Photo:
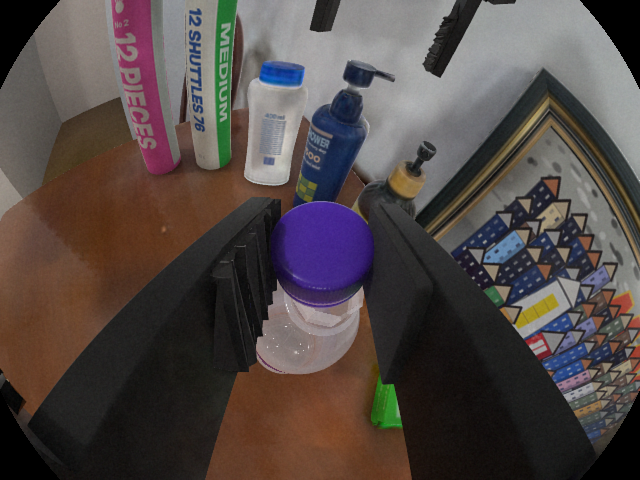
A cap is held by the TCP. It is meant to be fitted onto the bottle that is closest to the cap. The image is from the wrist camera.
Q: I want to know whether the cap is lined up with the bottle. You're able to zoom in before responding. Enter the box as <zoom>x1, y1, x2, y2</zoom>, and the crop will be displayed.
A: <zoom>210, 190, 400, 380</zoom>
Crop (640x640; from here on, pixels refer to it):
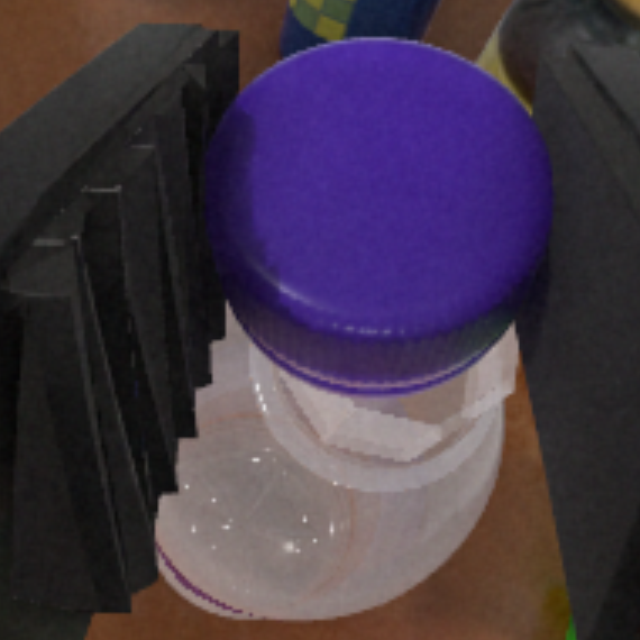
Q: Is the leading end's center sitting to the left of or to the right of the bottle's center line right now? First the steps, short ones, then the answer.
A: Leading end at (374, 256), bottle at (413, 321)
Gap along the axis ≈ 3.9 mm
Pushed straight on, it lands at (365, 271)
Its miss has a component of 48.4 px to the left
Scale that way ≈ 9.54 px/mm
Offset = 48.4 / 9.54 = 5.1 mm
=> Left
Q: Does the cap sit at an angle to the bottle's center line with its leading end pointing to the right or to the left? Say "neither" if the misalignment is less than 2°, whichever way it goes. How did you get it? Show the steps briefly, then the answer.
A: Leading end at (374, 256)
10 mm back along its center line: (377, 204)
If it were straight, that would be at (400, 209)
The difference has a component of 21.9 px to the left
At about 11.08 px/mm, that's 21.9 / 11.08 = 2.0 mm
Its rear end leans asin(2.0 / 10) = 12° that way, so its leading end points to the right
=> Right
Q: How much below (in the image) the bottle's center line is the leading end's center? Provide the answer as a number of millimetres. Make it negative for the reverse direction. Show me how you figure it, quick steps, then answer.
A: Leading end at (374, 256), bottle at (413, 321)
Gap along the axis ≈ 3.9 mm
Pushed straight on, it lands at (365, 271)
Its miss has a component of 46.2 px toward the top of the picture
Scale that way ≈ 9.07 px/mm
Offset = 46.2 / 9.07 = 5.1 mm
=> -5.1
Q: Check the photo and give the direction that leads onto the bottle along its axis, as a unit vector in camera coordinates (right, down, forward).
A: [-0.23, 0.50, 0.84]
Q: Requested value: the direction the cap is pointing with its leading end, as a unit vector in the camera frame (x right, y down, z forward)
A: [-0.03, 0.54, 0.84]
